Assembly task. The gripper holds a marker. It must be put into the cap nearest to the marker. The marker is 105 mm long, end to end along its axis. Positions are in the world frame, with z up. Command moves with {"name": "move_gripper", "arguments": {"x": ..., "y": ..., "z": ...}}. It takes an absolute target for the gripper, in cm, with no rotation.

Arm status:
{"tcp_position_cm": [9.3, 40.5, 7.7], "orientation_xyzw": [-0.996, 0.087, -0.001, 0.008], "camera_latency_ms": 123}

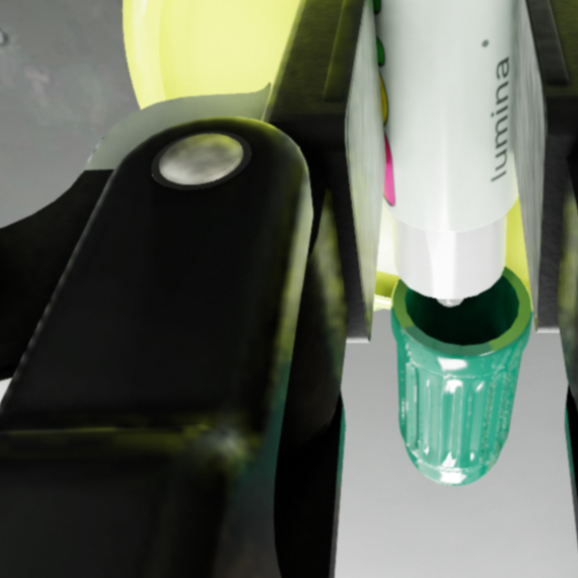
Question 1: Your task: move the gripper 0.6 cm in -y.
{"name": "move_gripper", "arguments": {"x": 9.3, "y": 39.9, "z": 7.7}}

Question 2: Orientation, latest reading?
[-0.996, 0.087, -0.001, 0.008]
